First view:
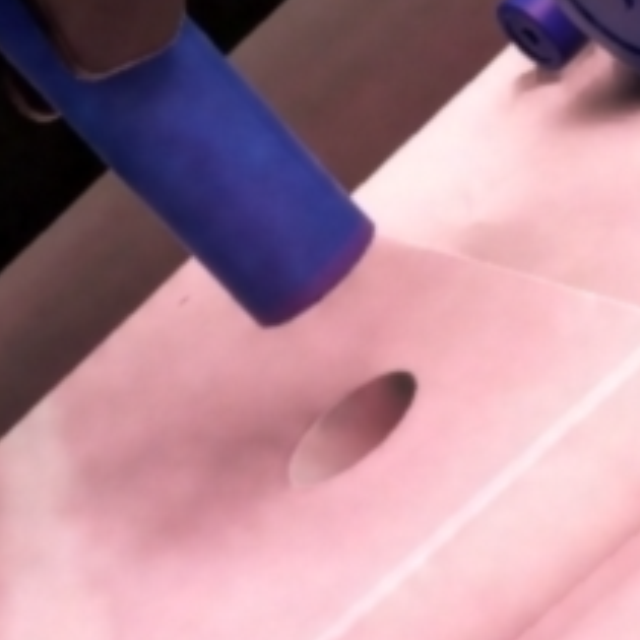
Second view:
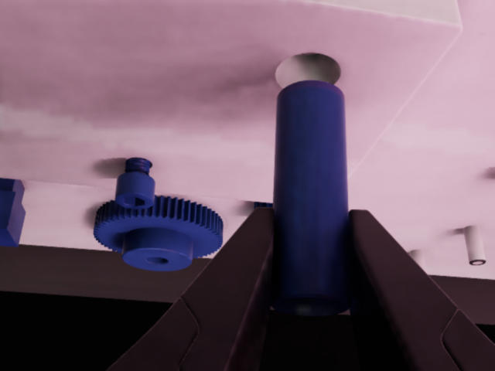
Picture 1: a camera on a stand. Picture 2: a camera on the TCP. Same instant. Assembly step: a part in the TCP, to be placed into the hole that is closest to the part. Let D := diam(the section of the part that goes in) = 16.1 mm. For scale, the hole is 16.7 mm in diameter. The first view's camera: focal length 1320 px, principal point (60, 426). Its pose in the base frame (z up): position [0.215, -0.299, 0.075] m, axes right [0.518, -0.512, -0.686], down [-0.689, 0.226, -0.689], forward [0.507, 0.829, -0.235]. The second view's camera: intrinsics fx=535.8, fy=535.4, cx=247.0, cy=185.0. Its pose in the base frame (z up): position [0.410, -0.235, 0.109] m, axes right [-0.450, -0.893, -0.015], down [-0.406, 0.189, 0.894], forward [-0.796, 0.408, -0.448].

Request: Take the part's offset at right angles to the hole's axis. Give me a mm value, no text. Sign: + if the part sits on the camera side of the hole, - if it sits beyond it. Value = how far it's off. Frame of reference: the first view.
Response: -3.0
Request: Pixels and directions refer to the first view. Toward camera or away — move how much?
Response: 3.0 mm toward the camera.
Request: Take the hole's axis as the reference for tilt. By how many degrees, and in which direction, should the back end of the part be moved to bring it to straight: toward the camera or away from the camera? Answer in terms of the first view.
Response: 2°, toward the camera
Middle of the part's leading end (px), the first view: (318, 278)
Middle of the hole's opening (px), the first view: (350, 426)
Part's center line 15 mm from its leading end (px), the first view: (223, 175)
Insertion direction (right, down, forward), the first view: [0.69, 0.69, 0.24]
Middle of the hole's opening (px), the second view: (307, 74)
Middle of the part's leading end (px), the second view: (310, 99)
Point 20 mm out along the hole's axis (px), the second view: (310, 139)
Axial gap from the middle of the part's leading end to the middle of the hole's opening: 0.0140 m
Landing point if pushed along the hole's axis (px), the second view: (308, 53)
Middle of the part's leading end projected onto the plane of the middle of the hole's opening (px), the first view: (400, 369)
